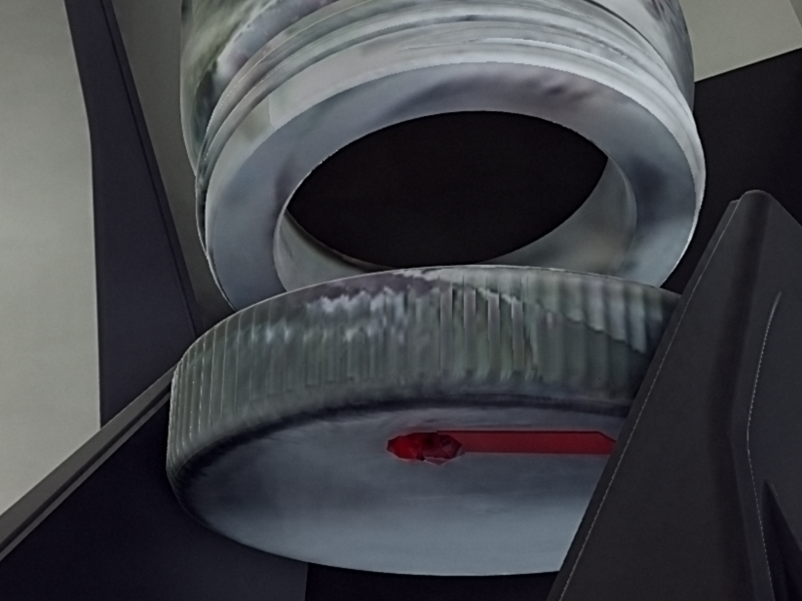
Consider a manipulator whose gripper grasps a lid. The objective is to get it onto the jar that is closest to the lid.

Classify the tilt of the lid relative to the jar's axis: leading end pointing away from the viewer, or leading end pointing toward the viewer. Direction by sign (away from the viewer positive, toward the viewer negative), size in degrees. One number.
-13

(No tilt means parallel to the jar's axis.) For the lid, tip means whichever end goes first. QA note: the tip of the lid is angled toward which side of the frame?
Right

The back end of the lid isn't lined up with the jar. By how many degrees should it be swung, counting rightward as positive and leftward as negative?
+7°

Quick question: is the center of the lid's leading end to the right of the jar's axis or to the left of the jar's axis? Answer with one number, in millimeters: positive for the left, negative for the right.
0.7

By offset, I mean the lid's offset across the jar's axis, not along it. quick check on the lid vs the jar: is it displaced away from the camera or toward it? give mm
away from the camera, 6.9 mm

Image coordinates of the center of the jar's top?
(455, 242)

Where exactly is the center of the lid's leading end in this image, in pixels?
(469, 390)

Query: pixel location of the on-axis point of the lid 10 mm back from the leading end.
(471, 498)

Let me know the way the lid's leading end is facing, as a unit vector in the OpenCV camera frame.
[0.00, -0.91, 0.41]

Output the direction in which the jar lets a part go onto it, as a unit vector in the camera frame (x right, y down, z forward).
[-0.10, -0.79, 0.61]

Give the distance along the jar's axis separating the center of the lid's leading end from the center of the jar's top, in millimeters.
11.5 mm

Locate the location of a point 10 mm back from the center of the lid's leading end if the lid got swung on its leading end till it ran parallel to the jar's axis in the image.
(484, 486)

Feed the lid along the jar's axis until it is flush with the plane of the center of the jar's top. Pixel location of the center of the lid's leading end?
(454, 290)

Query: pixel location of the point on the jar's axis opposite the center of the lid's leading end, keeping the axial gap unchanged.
(471, 344)

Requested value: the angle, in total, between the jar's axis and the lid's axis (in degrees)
14°
